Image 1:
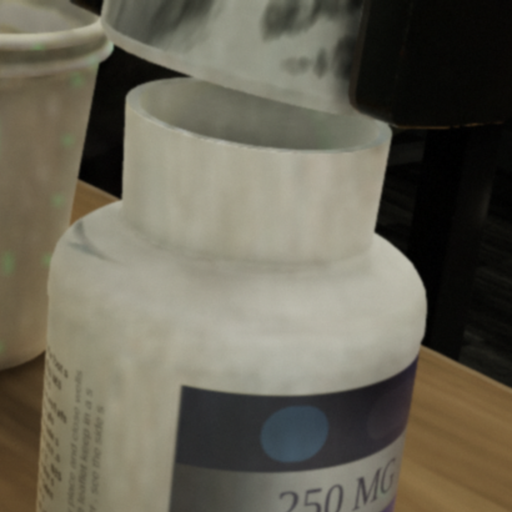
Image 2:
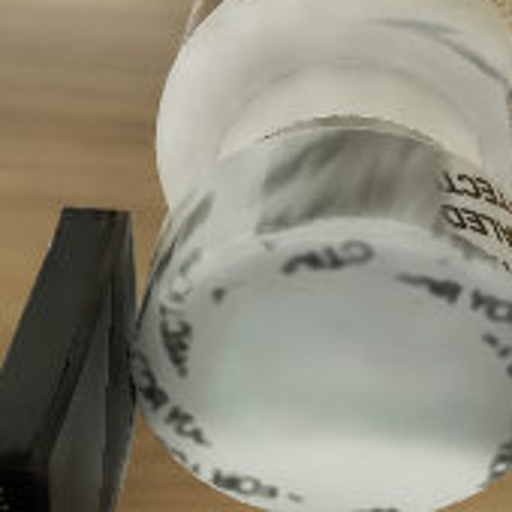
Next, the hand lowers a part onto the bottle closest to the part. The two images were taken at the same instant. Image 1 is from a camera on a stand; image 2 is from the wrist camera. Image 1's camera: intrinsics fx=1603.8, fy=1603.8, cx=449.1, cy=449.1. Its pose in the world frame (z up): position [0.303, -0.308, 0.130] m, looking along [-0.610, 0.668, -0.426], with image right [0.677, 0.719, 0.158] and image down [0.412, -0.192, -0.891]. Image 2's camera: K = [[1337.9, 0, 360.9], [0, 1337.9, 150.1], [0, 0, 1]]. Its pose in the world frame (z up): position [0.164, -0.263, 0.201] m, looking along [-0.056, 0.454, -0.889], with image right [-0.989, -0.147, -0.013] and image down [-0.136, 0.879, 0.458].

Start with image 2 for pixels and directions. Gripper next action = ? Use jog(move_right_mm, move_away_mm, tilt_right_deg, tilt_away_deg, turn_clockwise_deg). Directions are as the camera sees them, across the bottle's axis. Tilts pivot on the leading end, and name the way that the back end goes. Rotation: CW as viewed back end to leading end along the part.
jog(-0.2, -0.3, 0, -9, 0)
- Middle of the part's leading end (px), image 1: (264, 77)
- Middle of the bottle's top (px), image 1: (260, 112)
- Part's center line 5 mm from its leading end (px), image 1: (274, 34)
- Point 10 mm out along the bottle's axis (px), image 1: (269, 27)
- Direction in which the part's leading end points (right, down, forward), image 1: [-0.26, 0.92, 0.30]
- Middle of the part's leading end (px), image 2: (347, 273)
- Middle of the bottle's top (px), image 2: (346, 249)
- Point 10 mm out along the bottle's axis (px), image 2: (344, 303)
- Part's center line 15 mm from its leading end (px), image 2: (343, 381)
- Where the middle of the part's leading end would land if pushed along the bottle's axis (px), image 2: (348, 251)
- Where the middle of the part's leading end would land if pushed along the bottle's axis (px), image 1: (261, 112)
